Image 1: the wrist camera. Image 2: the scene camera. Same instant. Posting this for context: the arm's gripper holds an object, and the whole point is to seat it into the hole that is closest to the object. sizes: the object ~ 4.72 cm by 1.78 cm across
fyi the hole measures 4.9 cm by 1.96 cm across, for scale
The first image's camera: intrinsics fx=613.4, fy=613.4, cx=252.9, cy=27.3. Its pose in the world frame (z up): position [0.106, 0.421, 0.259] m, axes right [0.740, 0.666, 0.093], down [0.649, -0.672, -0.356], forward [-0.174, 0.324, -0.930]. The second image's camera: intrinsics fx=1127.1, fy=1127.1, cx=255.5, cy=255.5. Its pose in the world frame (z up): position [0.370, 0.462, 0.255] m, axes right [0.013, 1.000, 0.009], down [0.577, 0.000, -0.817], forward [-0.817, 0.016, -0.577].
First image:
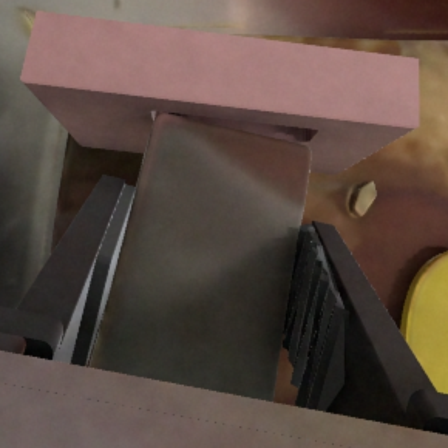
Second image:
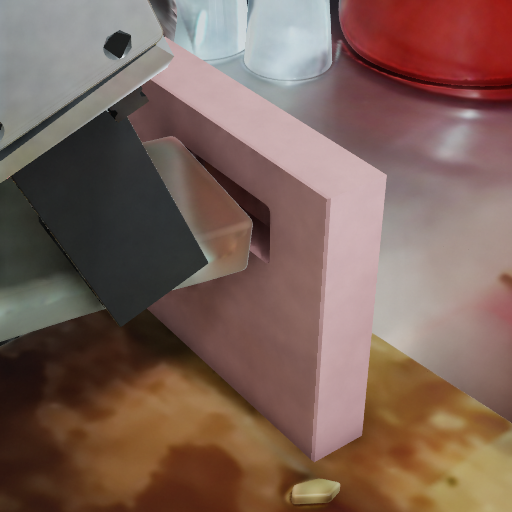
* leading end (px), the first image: (232, 134)
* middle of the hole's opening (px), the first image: (233, 127)
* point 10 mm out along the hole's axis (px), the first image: (230, 160)
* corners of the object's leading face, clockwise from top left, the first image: (159, 107), (314, 145), (297, 157), (154, 122)
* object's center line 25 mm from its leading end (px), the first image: (215, 219)
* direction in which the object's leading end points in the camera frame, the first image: [0.18, -0.89, 0.42]
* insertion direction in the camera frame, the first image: [0.09, -0.93, 0.36]
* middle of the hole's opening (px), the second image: (219, 199)
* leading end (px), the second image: (212, 200)
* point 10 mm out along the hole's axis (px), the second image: (191, 210)
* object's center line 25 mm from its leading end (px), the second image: (136, 220)
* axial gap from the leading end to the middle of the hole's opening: 2.2 mm
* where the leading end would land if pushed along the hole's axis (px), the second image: (218, 197)
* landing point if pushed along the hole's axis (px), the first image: (233, 126)

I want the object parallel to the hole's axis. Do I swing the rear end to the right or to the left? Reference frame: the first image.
right

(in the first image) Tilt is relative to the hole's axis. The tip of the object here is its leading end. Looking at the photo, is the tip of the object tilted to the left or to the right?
To the right.

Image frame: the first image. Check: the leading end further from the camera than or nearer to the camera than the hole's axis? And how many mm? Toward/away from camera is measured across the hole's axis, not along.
nearer, 0.5 mm

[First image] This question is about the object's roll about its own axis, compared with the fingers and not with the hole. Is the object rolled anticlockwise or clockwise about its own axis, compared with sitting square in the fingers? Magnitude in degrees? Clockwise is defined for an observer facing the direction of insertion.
clockwise, 2.5 deg

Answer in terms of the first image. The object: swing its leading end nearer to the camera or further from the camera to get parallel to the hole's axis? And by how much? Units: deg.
nearer, 3.2 deg

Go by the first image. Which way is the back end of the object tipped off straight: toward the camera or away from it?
The back end is tipped toward the camera.

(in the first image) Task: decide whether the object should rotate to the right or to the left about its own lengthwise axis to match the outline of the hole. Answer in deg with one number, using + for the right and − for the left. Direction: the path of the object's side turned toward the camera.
-7.1

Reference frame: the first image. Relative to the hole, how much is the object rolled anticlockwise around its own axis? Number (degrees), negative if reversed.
-7.1
